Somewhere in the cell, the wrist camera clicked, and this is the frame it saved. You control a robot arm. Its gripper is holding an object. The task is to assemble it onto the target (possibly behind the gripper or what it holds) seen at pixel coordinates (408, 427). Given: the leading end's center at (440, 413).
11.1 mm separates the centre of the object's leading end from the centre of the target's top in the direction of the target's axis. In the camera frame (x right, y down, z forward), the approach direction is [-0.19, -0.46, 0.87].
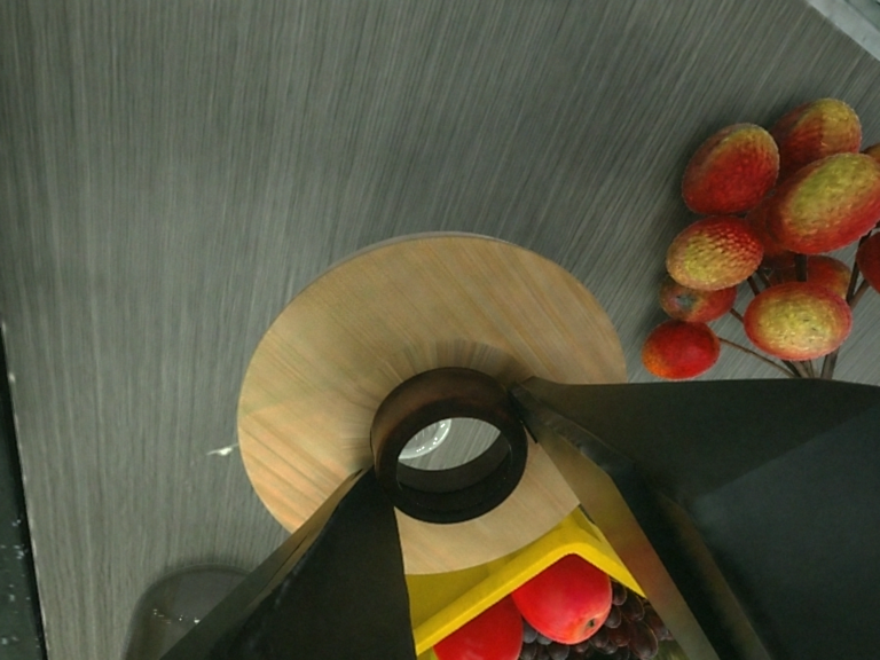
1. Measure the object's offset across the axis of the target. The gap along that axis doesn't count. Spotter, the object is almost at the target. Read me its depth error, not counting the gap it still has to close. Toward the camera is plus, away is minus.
+13 mm
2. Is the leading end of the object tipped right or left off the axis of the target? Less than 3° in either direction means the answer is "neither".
neither
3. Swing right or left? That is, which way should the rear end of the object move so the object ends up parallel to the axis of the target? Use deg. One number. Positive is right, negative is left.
+1
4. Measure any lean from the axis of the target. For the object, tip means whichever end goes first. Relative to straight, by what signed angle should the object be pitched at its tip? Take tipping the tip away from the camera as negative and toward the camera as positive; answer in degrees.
+8°
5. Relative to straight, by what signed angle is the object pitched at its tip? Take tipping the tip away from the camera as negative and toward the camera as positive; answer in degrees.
-8°
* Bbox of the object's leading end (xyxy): [250, 232, 606, 545]
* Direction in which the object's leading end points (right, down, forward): [-0.15, -0.34, 0.93]
